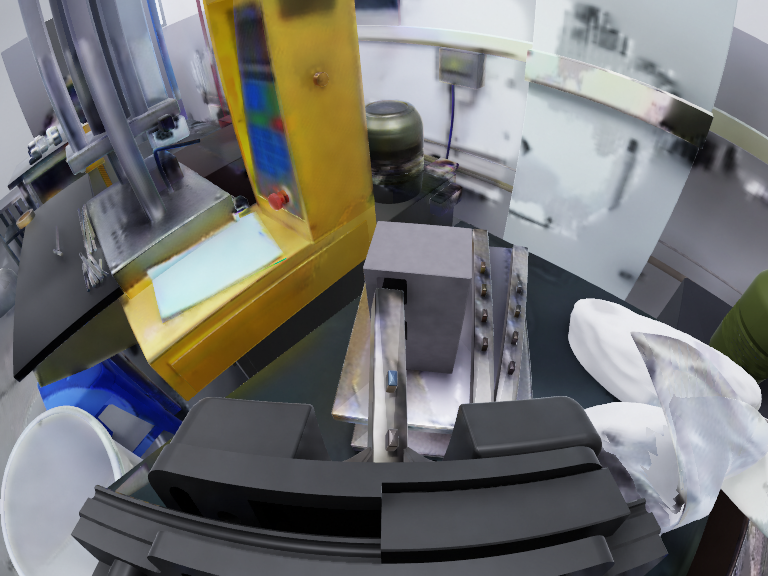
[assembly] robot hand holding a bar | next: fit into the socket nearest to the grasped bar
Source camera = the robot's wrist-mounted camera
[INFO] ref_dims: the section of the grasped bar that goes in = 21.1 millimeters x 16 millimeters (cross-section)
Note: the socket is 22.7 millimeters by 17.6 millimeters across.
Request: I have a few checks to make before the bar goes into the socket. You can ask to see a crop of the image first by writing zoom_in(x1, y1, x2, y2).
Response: zoom_in(280, 230, 450, 400)
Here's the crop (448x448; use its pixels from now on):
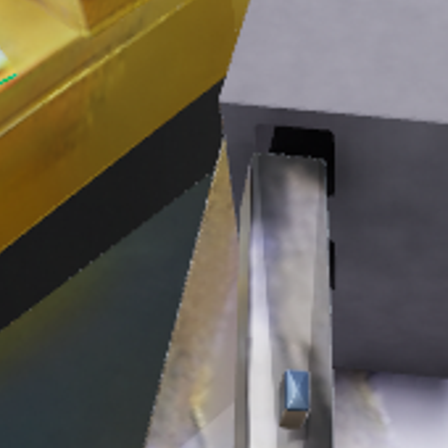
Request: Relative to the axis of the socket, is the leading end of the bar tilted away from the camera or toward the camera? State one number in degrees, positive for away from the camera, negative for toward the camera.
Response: -0.2
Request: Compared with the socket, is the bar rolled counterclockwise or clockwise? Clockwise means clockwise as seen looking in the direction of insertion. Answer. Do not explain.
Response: clockwise
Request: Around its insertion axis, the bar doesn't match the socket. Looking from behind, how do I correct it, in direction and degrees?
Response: Counter-clockwise by 11.4°
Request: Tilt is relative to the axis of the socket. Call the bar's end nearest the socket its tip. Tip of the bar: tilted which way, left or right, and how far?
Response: 10.1° to the left
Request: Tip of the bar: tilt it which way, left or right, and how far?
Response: 10.1° to the right
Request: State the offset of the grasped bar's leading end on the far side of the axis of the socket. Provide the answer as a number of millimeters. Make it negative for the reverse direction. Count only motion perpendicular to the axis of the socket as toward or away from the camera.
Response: 0.6
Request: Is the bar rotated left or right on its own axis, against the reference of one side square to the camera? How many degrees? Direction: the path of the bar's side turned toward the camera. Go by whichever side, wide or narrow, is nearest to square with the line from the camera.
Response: 8.5° right
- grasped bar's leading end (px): [281, 182]
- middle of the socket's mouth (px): [295, 161]
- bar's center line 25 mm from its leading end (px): [281, 278]
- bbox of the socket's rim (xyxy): [253, 123, 334, 197]
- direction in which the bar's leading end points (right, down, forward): [0.00, -0.76, 0.64]
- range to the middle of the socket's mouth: 21.2 cm
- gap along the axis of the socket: 6.4 mm
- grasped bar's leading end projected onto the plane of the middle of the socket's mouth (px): [286, 161]
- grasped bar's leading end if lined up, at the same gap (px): [290, 183]
